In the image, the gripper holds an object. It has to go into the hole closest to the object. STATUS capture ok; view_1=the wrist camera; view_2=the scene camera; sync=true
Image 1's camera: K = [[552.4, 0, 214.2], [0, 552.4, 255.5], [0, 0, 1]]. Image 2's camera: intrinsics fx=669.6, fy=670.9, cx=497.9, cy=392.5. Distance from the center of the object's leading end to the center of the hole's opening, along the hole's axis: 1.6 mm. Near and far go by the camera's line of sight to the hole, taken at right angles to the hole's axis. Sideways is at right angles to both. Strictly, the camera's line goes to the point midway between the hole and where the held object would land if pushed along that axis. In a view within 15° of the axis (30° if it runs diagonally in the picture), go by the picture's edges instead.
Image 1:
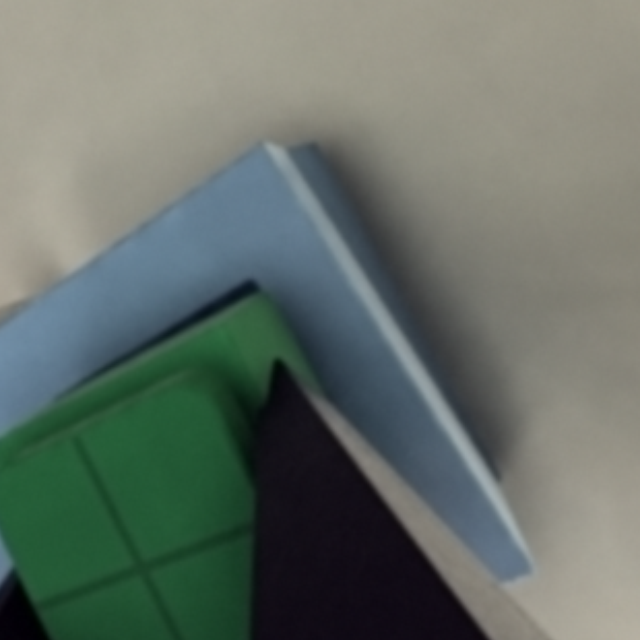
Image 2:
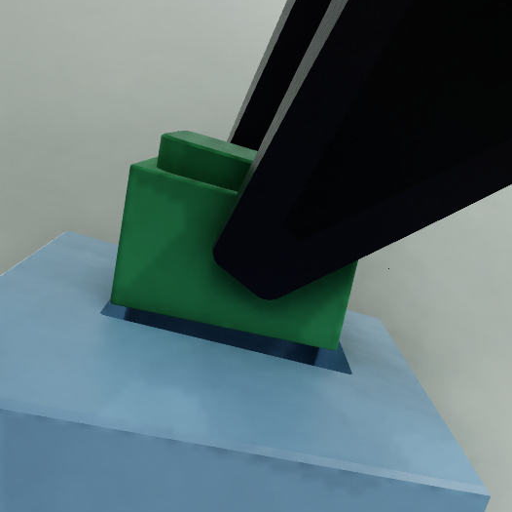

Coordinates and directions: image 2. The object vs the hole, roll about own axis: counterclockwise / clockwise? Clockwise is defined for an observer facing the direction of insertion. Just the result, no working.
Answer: Clockwise
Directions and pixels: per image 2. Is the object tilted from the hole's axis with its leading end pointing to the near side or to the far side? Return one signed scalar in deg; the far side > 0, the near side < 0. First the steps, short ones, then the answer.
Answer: If it were straight, the object would be seen about 76° from end-on
It's seen about 75° from end-on
Its back end leans 76 - 75 = 1° to the near side, so its leading end points to the far side
Final answer: 1
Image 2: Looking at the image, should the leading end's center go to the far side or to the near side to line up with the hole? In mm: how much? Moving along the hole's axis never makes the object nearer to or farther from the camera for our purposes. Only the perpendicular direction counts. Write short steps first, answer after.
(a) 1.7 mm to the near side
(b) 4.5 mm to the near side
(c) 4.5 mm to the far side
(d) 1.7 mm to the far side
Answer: Image 2: leading end at x=237, y=302, hole at x=237, y=314
Image 1: leading end at x=220, y=450, hole at x=214, y=453
Let g be the gap along the axis, d the offset away from image 2's camera, and s the offset to the right in image 2
s ≈ -0.5 mm
In image 2 it looks 2.0 mm out along the axis: 0.97 g + 0.26 d = 2.0
In image 1 it looks -0.6 mm out along the axis: 0.52 g - 0.71 d + 0.48 s = -0.6
Solving: g = 1.6 mm, d = 1.7 mm
Final answer: a
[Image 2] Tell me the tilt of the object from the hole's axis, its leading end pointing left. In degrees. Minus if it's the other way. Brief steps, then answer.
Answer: Leading end at x=237, y=302
10 mm back along its center line: x=248, y=244
If it were straight, that would be at x=252, y=245
The difference has a component of 4.0 px left
At about 6.62 px/mm, that's 4.0 / 6.62 = 0.6 mm
Its back end leans asin(0.6 / 10) = 3° that way, so its leading end points right
Final answer: -3
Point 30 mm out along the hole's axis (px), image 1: x=120, y=633
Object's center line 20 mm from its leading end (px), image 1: x=160, y=542
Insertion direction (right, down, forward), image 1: [0.25, -0.14, 0.96]
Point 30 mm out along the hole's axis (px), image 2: x=286, y=134
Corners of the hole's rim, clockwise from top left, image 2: x=136, y=261, x=329, y=315, x=353, y=375, x=99, y=314
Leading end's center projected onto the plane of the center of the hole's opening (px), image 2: x=234, y=311
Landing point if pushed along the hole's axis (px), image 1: x=223, y=445
